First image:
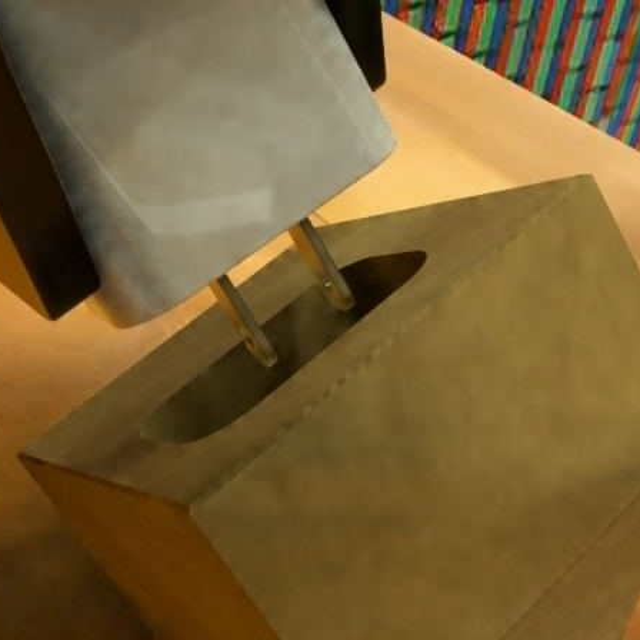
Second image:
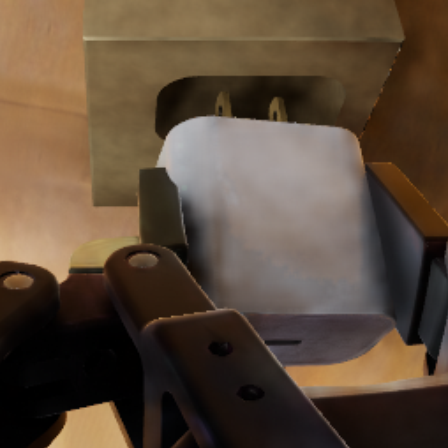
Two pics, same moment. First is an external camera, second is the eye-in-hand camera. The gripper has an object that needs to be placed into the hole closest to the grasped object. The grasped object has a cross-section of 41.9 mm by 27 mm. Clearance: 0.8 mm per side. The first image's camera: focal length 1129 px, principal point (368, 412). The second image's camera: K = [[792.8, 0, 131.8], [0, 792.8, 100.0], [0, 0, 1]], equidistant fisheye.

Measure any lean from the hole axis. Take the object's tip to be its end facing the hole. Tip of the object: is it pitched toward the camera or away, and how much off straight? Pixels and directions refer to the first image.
Away, 3°
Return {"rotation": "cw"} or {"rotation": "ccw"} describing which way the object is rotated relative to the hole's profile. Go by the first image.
{"rotation": "cw"}
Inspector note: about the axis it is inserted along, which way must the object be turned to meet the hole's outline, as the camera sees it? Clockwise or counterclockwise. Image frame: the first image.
counterclockwise
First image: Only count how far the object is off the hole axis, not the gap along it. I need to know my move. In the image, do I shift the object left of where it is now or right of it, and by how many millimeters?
Left of it, 3.4 mm
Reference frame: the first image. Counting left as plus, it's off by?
-3.4 mm
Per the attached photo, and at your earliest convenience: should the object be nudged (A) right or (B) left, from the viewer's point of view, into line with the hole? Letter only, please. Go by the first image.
B
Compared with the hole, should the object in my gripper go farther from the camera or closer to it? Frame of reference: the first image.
It should go farther from the camera.
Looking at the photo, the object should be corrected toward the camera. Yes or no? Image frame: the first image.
No
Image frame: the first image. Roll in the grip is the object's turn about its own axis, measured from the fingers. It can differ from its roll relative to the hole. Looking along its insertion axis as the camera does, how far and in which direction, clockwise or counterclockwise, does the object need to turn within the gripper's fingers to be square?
It needs to turn 9° counterclockwise in the fingers.
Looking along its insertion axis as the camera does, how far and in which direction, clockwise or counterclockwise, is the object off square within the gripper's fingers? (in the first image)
It's 9° clockwise off square in the fingers.
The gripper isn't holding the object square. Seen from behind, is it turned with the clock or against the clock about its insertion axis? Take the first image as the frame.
It's turned with the clock.
